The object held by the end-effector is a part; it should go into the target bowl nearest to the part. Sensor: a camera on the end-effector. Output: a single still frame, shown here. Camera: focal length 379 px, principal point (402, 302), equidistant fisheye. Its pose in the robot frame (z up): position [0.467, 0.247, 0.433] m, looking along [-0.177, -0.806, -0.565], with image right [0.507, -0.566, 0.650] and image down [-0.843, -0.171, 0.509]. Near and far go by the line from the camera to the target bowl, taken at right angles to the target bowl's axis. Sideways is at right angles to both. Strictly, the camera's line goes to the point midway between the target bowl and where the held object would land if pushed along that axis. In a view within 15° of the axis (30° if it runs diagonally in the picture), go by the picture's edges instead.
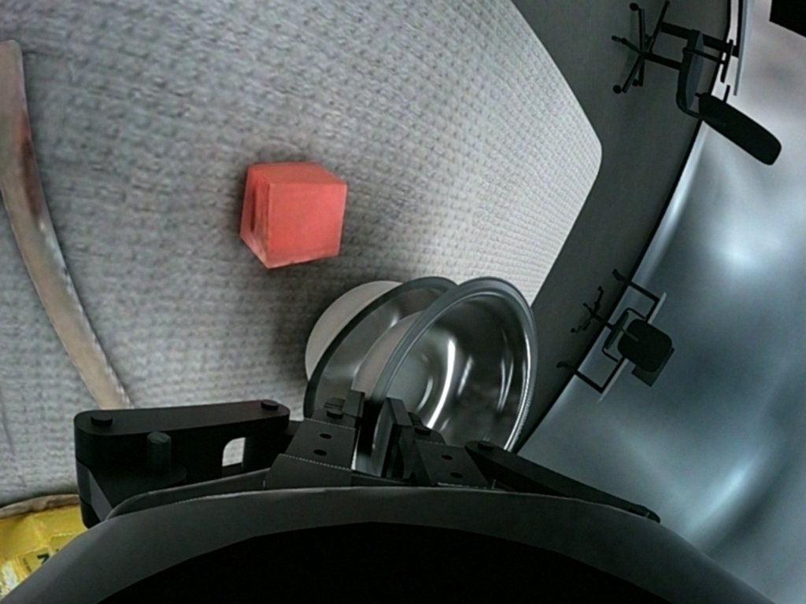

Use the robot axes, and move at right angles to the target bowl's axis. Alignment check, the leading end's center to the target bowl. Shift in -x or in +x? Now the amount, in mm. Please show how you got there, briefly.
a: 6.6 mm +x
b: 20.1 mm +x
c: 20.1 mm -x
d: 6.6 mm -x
Move down in the image ≈ -3.6 mm, along [-0.92, 0.39, 0.00]
Move away from the camera ≈ 25.3 mm, along [-0.39, -0.92, 0.00]
x: -3.6 × -0.92 + 25.3 × -0.39 = -6.6 mm
Final answer: d
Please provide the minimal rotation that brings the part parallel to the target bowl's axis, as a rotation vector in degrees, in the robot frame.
[9, -19, 0]
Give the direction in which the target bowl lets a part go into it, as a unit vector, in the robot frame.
[0.00, 0.00, -1.00]
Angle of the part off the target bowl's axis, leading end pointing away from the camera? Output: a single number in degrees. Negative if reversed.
16
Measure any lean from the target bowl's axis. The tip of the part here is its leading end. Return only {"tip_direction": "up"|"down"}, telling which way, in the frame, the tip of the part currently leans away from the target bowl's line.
{"tip_direction": "down"}
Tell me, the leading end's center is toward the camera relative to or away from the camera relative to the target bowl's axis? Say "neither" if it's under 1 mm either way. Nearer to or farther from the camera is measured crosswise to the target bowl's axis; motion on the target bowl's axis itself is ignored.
Toward
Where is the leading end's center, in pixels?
(404, 387)
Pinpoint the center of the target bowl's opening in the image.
(394, 368)
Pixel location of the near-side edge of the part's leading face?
(365, 357)
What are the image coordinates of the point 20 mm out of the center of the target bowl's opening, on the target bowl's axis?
(415, 388)
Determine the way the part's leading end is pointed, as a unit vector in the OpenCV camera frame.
[-0.68, -0.18, 0.71]
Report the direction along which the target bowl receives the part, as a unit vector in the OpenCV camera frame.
[-0.65, -0.51, 0.56]
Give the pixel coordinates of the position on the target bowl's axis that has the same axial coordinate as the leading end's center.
(422, 394)
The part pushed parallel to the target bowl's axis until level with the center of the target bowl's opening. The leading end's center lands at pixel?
(375, 358)
